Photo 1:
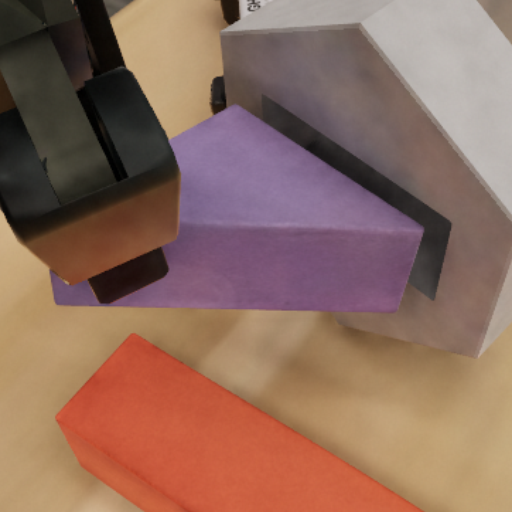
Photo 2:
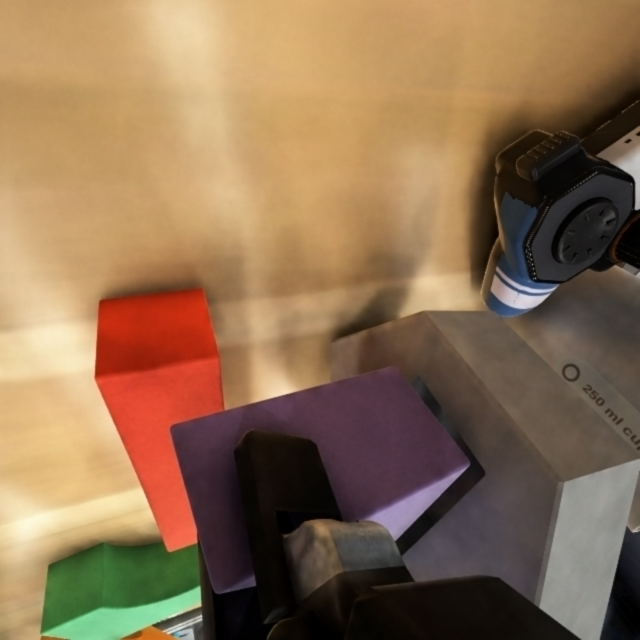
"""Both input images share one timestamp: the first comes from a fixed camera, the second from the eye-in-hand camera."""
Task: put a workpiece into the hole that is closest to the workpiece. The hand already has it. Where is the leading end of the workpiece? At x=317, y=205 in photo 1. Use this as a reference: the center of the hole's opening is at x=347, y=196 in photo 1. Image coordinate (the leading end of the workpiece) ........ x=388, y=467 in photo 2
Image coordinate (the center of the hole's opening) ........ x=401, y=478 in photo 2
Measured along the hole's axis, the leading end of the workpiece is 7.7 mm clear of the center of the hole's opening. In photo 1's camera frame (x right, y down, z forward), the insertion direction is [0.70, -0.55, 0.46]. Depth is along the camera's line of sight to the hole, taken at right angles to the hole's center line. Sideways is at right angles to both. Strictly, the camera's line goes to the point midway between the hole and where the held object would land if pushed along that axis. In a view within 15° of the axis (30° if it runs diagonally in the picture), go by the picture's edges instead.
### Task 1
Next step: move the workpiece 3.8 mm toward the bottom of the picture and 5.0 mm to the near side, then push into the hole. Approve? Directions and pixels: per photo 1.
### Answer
Not yet. Swing the workpiece's tail end 8.7° to the far side, pivoting on its leading end. Then make that move, and push it straight in.
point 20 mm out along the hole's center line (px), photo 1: x=302, y=232
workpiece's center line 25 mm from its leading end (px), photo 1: x=263, y=245
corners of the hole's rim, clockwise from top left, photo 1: x=261, y=92, x=452, y=222, x=434, y=301, x=265, y=176
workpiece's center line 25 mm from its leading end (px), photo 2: x=332, y=492
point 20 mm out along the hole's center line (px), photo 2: x=357, y=488
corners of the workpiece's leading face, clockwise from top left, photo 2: x=396, y=363, x=474, y=463, x=381, y=556, x=335, y=470
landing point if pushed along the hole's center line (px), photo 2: x=404, y=464
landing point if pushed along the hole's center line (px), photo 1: x=333, y=192
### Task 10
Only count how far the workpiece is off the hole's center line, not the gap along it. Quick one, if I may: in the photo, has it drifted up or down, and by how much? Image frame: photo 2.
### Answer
Up, 4.6 mm
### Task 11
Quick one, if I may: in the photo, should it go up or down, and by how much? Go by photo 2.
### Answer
Down, 4.6 mm
